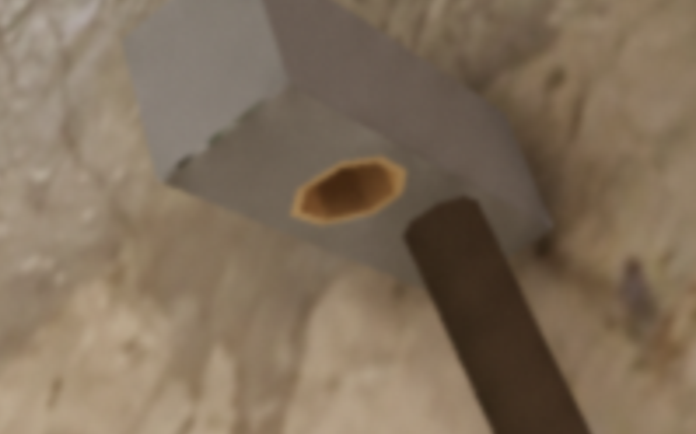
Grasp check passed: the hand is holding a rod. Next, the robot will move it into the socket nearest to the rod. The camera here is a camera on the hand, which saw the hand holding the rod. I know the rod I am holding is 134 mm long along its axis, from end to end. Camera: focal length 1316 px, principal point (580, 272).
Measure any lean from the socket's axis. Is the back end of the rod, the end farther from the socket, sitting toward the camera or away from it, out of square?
Away from it

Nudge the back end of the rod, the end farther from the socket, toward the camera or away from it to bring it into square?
Toward the camera

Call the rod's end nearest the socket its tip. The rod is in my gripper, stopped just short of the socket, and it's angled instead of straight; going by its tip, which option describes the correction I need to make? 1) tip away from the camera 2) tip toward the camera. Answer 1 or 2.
1

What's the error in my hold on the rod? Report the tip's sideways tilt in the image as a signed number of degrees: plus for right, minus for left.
-5°

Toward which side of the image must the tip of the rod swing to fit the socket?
Right

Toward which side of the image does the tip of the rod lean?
Left

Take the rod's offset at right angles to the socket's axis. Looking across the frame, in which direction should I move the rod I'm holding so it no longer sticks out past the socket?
To the left.

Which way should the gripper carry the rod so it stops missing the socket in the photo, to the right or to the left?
It should carry it to the left.

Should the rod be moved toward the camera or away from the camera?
away from the camera
